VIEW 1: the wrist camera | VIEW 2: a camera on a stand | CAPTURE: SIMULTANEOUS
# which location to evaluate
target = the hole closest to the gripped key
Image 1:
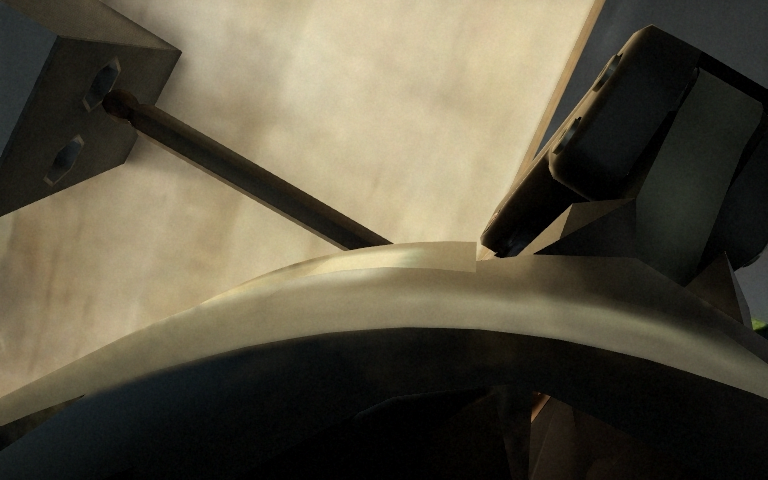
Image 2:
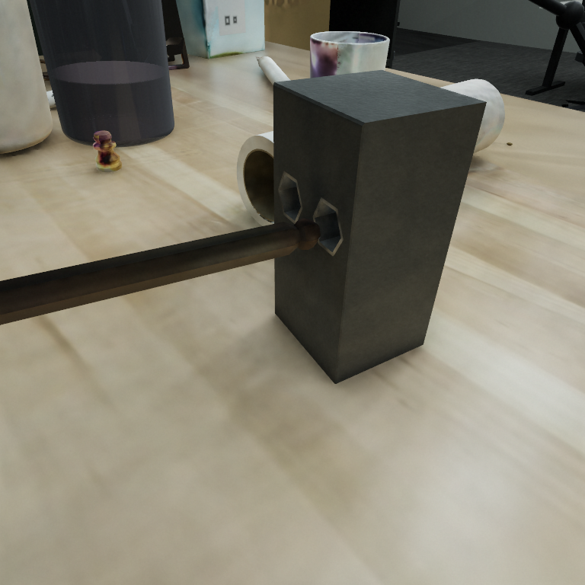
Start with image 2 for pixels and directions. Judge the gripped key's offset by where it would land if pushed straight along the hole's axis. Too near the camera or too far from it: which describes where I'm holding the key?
Too far from it.
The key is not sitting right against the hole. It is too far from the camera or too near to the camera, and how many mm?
Too far from the camera, by 4.0 mm.
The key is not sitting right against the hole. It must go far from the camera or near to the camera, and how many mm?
Near to the camera, by 4.0 mm.
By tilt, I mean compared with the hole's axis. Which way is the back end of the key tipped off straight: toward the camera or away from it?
The back end is tipped toward the camera.
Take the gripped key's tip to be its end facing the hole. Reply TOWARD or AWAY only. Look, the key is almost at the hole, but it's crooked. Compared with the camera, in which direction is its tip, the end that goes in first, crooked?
AWAY
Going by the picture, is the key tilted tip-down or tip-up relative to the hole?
tip-down
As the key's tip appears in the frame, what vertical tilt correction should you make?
Tip tilted up
